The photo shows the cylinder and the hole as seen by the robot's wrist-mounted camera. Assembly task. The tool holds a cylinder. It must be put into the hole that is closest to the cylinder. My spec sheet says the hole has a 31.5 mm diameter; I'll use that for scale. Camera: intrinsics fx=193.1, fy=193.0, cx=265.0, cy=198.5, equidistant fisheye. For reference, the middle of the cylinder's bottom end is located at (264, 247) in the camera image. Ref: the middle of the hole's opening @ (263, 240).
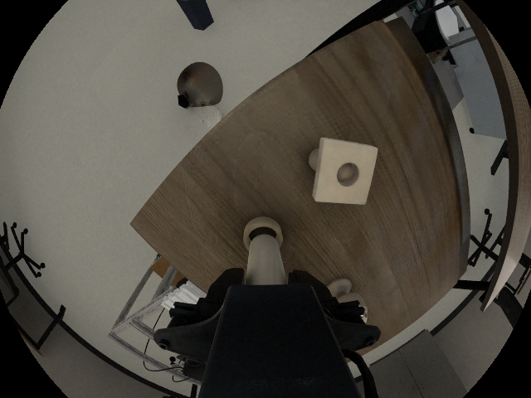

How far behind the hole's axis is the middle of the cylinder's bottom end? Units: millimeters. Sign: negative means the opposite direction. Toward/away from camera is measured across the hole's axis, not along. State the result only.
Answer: 3
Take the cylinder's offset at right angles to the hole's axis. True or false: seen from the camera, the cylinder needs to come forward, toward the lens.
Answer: True
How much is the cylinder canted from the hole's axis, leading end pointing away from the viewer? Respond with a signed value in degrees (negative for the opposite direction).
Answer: 9
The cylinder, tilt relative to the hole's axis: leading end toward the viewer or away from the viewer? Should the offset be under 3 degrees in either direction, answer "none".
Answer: Away
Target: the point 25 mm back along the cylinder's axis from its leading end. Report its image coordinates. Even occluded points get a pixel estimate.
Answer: (265, 258)
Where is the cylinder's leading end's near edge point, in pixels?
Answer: (263, 234)
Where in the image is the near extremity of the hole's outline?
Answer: (262, 226)
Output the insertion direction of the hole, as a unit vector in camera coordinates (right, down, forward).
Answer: [-0.05, -0.33, 0.94]
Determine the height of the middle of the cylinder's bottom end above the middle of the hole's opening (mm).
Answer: 8 mm
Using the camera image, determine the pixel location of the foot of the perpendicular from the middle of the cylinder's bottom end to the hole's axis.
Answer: (263, 244)
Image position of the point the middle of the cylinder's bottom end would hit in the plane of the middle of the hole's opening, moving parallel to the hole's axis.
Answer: (263, 243)
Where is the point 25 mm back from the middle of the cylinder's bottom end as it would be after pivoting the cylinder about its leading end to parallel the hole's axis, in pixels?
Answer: (265, 262)
